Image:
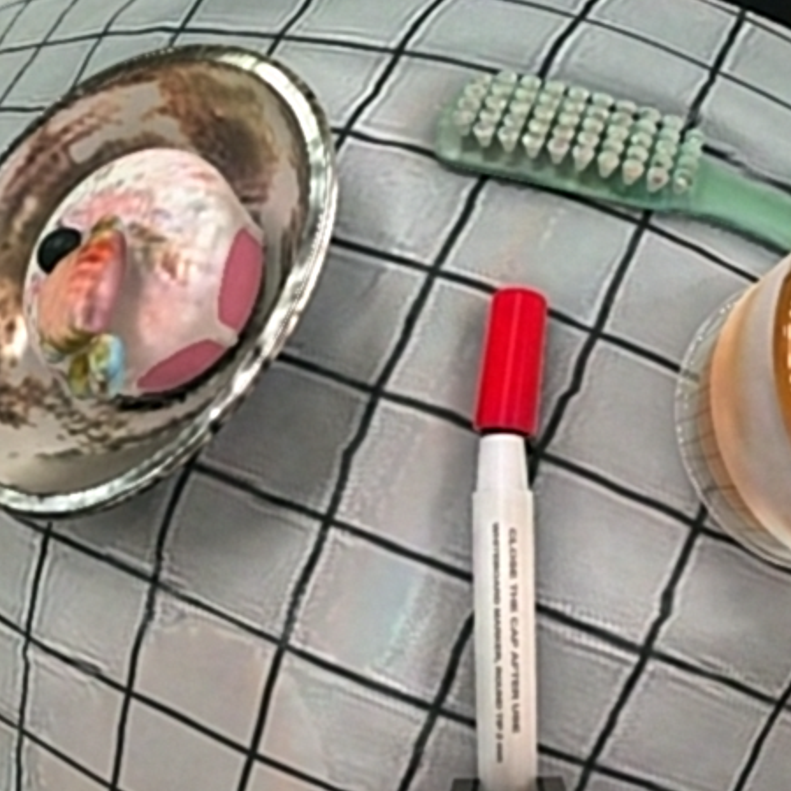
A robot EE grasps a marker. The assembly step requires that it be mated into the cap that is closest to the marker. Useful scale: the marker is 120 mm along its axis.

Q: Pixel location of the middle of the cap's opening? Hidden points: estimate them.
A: [504, 432]
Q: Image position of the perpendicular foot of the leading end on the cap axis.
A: [503, 440]
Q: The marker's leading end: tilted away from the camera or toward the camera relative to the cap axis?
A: Away
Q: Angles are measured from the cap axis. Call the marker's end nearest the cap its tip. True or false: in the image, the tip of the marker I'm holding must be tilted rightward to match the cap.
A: True
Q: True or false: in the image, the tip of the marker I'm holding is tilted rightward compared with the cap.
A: False
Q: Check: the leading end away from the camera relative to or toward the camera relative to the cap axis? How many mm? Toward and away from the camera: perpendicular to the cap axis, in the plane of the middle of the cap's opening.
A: Hard to tell from this view: somewhere between 6.0 mm toward and 8.0 mm away. I'd look again from closer, or from another side.
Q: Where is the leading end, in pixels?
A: [501, 439]
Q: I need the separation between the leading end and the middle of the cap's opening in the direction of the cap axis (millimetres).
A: 2.1 mm
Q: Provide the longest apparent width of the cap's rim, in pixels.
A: 53 px
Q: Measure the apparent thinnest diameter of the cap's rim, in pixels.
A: 7 px
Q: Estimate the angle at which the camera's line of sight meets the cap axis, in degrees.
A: 82°
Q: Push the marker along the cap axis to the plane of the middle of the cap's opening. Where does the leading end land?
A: [502, 431]
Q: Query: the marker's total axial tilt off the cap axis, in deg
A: 10°
